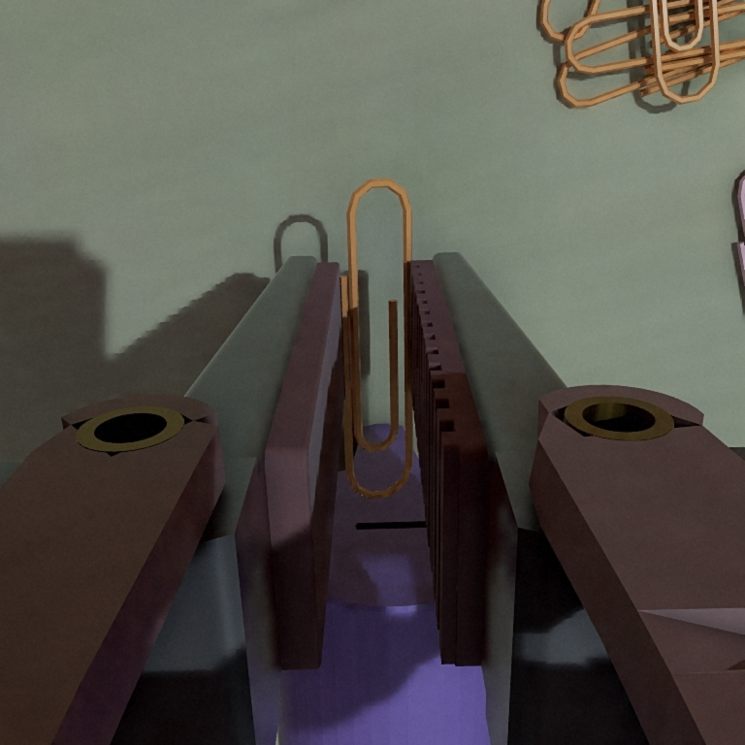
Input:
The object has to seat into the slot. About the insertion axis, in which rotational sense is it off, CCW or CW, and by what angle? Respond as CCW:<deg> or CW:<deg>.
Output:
CCW:14.0
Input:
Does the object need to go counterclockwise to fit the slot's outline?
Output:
No
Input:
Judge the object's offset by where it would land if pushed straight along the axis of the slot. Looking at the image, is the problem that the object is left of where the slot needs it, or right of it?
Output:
It's left of it.
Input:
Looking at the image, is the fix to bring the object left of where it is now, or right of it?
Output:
The fix is to bring it right.
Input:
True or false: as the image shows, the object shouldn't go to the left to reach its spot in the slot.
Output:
True
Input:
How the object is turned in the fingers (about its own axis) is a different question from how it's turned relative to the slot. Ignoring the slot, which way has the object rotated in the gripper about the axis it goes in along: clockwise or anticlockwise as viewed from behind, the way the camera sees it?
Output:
anticlockwise
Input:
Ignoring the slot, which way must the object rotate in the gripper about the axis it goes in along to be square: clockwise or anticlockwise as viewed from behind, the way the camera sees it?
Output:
clockwise
